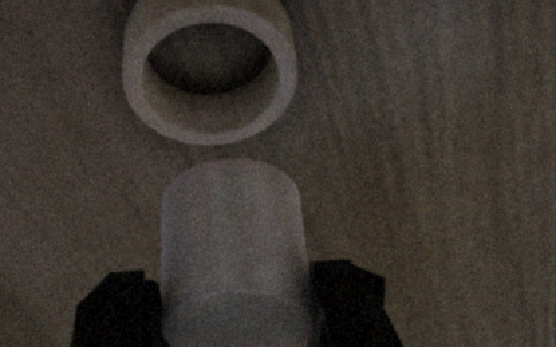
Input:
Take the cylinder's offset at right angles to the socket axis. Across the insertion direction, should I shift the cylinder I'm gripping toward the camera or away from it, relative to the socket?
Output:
I should shift it toward the camera.
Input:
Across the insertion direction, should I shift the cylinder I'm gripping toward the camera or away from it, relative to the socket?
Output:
I should shift it toward the camera.
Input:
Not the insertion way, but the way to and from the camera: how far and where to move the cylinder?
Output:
3.2 mm closer to the camera
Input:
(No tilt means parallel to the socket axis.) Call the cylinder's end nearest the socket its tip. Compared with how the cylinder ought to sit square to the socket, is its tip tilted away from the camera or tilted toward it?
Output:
Toward it
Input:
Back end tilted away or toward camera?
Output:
away
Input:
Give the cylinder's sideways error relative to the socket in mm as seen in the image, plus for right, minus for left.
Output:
+2.9 mm
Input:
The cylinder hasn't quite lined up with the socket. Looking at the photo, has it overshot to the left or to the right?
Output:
It has overshot to the right.
